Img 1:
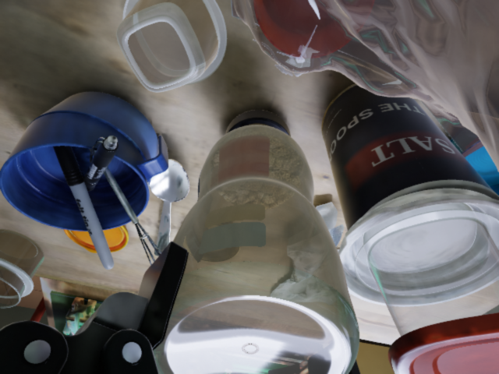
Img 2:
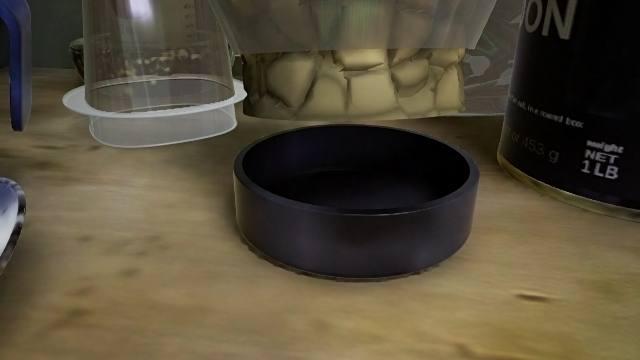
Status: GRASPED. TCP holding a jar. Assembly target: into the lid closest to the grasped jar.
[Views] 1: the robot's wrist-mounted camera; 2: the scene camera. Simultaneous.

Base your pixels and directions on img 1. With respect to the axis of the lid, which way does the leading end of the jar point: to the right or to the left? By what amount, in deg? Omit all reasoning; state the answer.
0°

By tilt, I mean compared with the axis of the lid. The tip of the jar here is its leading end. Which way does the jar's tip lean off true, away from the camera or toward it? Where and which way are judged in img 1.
Away

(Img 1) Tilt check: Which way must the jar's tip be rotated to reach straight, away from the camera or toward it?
The tip must be rotated 11° toward the camera.

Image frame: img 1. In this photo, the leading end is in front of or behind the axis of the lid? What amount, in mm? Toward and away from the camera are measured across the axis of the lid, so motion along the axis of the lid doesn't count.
in front, 2.7 mm

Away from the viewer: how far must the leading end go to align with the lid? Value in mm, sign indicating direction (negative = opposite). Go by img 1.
2.7
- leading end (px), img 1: (257, 153)
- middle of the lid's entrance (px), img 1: (257, 148)
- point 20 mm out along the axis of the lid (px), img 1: (257, 160)
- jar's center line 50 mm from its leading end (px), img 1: (256, 179)
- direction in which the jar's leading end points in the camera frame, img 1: [0.03, -0.49, 0.87]
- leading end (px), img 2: (352, 109)
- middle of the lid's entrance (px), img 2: (354, 159)
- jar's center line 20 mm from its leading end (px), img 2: (352, 30)
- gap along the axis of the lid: 12.8 mm
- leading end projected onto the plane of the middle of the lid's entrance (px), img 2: (351, 155)
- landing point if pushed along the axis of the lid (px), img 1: (257, 146)

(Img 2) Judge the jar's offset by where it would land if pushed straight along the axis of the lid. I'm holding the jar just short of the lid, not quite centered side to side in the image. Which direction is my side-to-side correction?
Rightward.

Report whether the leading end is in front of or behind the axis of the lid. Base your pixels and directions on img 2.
behind

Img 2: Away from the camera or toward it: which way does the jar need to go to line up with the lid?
toward
